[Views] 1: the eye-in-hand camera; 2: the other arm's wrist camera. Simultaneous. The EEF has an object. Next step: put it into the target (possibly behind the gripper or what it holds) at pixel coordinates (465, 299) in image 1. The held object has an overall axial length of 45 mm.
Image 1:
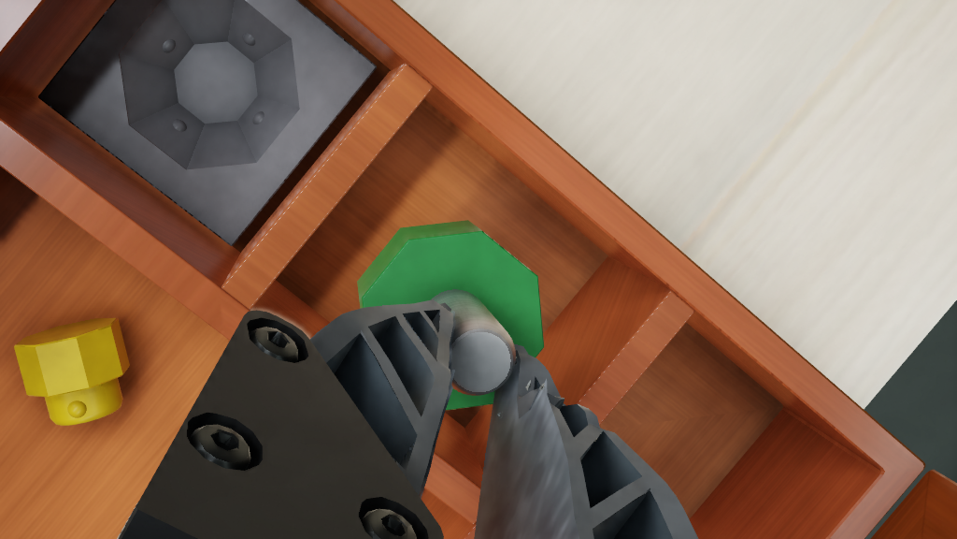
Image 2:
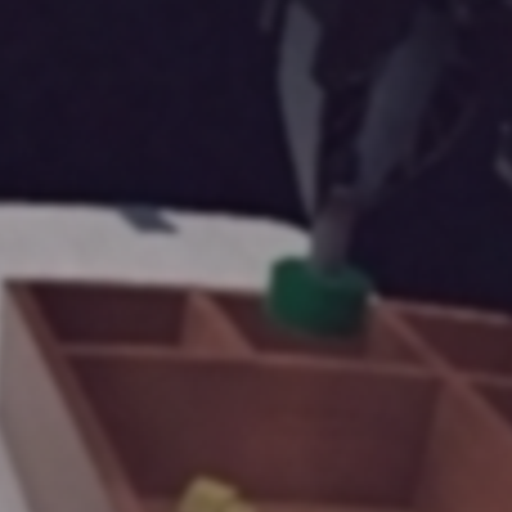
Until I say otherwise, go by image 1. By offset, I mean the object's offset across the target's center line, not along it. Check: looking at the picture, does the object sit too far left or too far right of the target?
Too far left
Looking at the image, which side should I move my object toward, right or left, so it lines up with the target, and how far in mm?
Right, 5 mm
